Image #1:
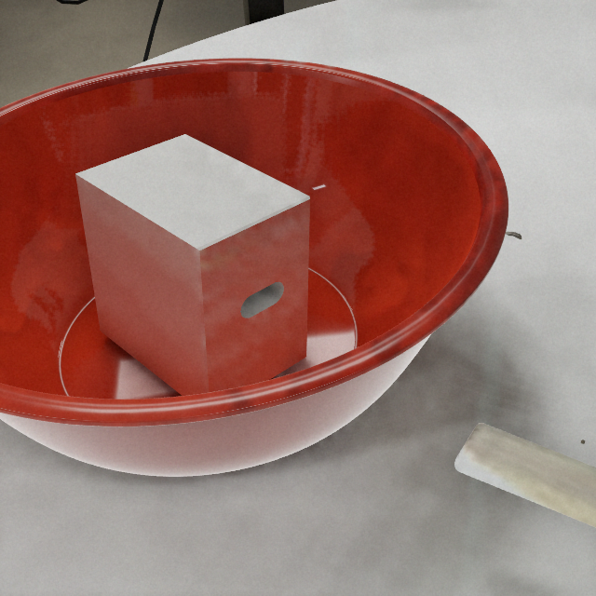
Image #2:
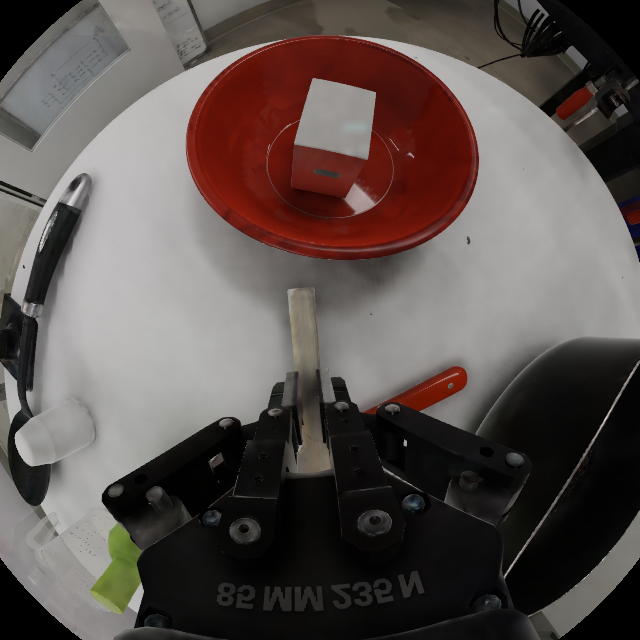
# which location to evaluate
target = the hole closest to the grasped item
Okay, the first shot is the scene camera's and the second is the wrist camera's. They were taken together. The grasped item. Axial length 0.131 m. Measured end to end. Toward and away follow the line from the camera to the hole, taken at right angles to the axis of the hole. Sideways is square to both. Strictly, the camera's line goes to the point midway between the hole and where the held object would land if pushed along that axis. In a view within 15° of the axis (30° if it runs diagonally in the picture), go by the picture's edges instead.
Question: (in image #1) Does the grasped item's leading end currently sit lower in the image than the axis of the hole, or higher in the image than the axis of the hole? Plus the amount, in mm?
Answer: Lower, 3.0 mm
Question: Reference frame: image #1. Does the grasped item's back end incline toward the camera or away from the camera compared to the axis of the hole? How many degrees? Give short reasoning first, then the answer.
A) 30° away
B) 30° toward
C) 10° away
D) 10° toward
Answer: If it were straight, the grasped item would be seen about 69° from end-on
It's seen about 79° from end-on
Its back end leans 79 - 69 = 10° away from the camera, so its leading end points toward the camera
Answer: C
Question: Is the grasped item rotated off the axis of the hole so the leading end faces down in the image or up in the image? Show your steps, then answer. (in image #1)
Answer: Leading end at [465, 444]
20 mm back along its center line: [559, 481]
If it were straight, that would be at [548, 497]
The difference has a component of 19.5 px up in the image
At about 5.06 px/mm, that's 19.5 / 5.06 = 3.9 mm
Its back end leans asin(3.9 / 20) = 11° that way, so its leading end points down in the image
Answer: Down
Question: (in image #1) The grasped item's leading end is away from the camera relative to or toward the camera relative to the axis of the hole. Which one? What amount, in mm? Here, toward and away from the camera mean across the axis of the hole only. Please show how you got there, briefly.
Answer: Image #1: leading end at [465, 444], hole at [262, 300]
Image #2: leading end at [300, 288], hole at [326, 173]
Let g be the gap along the axis, d the offset away from image #1's camera, and s the offset downward in image #1
s ≈ 3.0 mm
In image #1 it looks 52.1 mm out along the axis: 0.8 g + 0.61 d - 0.01 s = 52.1
In image #2 it looks -2.6 mm across the axis (right is positive): 0.63 d - 0.78 s = -2.6
Solving: g = 65.5 mm, d = -0.4 mm
Answer: Toward, 0.4 mm
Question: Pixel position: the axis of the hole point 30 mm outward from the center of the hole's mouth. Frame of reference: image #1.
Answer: [349, 354]
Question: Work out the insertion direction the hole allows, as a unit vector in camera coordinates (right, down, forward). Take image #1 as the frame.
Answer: [-0.70, -0.42, 0.58]
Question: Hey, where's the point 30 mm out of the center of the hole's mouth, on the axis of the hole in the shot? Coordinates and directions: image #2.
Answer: [317, 222]
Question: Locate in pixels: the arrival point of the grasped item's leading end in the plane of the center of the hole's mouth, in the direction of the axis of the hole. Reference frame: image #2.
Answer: [321, 173]
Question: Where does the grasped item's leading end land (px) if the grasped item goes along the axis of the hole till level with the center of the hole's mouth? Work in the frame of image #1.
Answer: [255, 309]
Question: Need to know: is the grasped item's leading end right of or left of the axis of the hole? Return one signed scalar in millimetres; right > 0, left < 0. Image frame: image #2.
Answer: -2.5
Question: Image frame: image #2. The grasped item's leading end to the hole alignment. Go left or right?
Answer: Right
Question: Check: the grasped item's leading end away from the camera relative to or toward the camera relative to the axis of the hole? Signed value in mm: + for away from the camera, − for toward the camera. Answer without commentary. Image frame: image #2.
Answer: 1.7
